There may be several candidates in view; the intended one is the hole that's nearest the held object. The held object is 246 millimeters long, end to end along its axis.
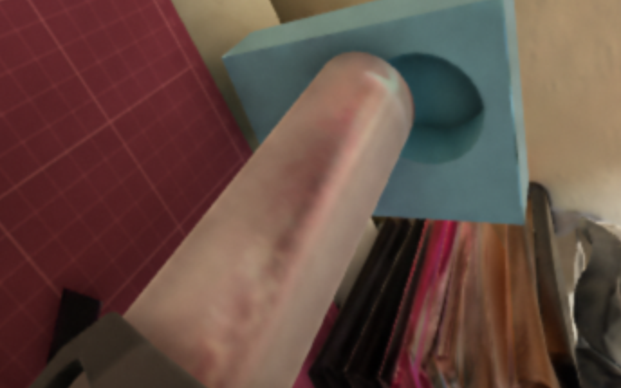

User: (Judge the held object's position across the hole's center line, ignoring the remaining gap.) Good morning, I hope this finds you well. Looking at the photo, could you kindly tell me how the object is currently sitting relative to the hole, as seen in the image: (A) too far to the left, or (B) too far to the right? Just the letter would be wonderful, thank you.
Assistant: A

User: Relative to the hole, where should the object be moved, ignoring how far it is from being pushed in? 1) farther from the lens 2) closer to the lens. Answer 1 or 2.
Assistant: 2

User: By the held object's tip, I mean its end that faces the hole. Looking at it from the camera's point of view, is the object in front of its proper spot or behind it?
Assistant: behind
